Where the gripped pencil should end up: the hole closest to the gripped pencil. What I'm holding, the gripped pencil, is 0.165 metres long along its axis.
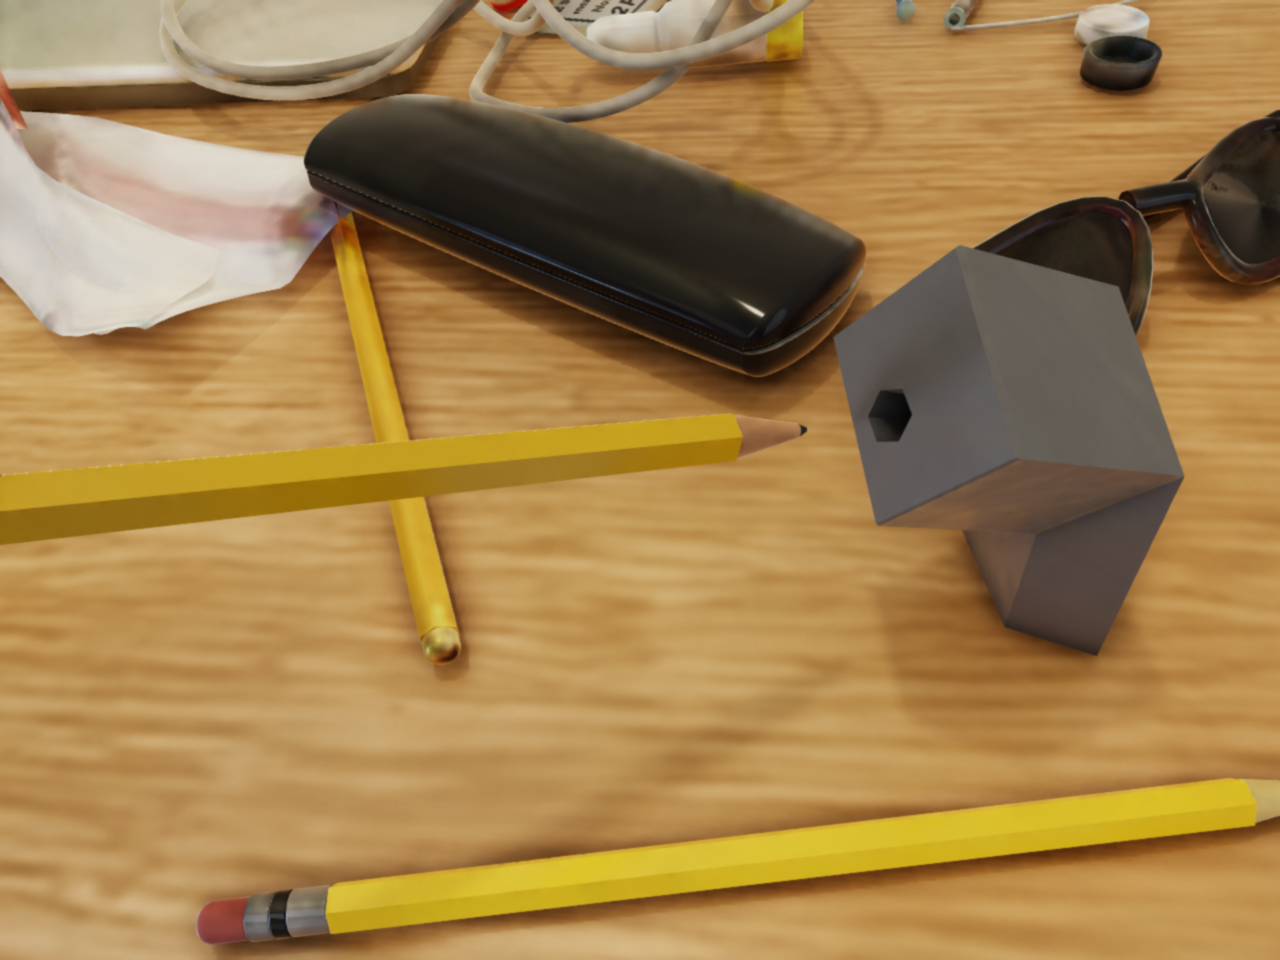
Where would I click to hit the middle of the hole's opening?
(889, 415)

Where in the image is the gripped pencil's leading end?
(805, 429)

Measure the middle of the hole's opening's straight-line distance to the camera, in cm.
14.5 cm

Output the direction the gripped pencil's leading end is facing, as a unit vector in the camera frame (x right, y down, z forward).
[0.86, -0.10, 0.50]

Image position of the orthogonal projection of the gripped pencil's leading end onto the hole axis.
(852, 410)

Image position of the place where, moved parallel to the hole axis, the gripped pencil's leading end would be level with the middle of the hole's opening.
(842, 433)

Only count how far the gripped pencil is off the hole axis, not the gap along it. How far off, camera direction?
9.4 mm too far from the camera.

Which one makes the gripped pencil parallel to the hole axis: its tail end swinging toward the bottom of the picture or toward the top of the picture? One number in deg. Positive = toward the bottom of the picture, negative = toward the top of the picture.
-9

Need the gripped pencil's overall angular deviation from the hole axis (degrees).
9°
